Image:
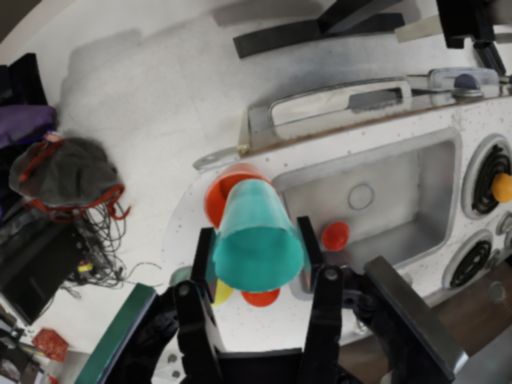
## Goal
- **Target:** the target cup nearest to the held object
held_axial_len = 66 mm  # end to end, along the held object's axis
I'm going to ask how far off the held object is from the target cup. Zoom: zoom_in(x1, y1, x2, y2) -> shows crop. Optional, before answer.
zoom_in(180, 120, 340, 280)
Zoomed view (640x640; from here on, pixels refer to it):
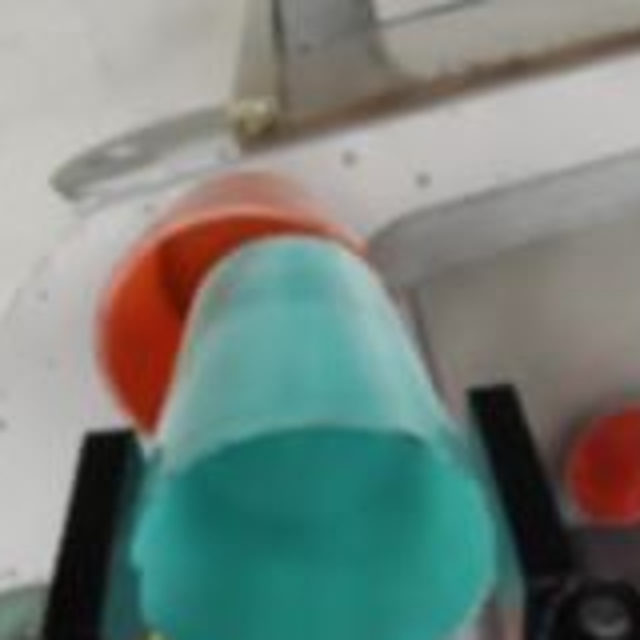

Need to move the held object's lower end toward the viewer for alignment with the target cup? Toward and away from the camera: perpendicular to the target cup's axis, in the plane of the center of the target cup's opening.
No

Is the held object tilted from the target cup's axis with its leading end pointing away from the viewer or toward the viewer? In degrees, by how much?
Toward, 2.3°

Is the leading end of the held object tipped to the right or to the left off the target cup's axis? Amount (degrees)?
Left, 0.9°

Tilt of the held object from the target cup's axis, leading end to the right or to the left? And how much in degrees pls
Left, 0.9°
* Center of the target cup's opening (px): (246, 350)
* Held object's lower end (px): (290, 323)
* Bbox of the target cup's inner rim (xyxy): [105, 216, 388, 466]
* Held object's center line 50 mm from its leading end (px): (306, 495)
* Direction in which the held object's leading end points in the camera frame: [-0.06, -0.45, 0.89]
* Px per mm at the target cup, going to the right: 5.3
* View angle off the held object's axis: 29.1°
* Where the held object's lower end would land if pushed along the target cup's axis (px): (289, 321)
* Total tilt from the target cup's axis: 2.5°
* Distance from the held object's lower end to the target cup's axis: 10 mm
